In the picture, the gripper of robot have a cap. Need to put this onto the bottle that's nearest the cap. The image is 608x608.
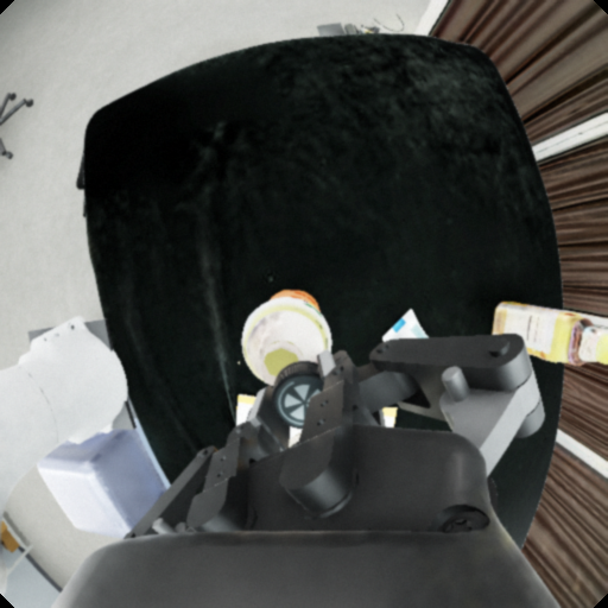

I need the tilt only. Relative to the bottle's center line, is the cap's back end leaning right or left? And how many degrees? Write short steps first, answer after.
Leading end at (303, 388)
10 mm back along its center line: (304, 397)
If it were straight, that would be at (304, 396)
The difference has a component of 0.4 px right
At about 2.05 px/mm, that's 0.4 / 2.05 = 0.2 mm
Its back end leans asin(0.2 / 10) = 1° that way, so its leading end points left
Final answer: 1 degree right
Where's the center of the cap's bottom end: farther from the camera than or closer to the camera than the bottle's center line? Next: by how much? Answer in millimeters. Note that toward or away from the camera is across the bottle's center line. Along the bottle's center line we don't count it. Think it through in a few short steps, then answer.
Leading end at (303, 388), bottle at (281, 368)
Gap along the axis ≈ 11.1 mm
Pushed straight on, it lands at (303, 381)
Its miss has a component of 11.6 px farther from the camera
Scale that way ≈ 1.68 px/mm
Offset = 11.6 / 1.68 = 6.9 mm
Final answer: 6.9 mm farther
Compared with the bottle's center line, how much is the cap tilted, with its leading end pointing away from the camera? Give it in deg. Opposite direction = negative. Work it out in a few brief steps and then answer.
Leading end at (303, 388)
10 mm back along its center line: (304, 397)
If it were straight, that would be at (304, 396)
The difference has a component of 0.6 px farther from the camera
At about 1.84 px/mm, that's 0.6 / 1.84 = 0.3 mm
Its back end leans asin(0.3 / 10) = 2° that way, so its leading end points closer to the camera
Final answer: -2
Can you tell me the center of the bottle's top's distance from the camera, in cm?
16.1 cm
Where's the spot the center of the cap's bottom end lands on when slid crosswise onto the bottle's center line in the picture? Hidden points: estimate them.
(280, 374)
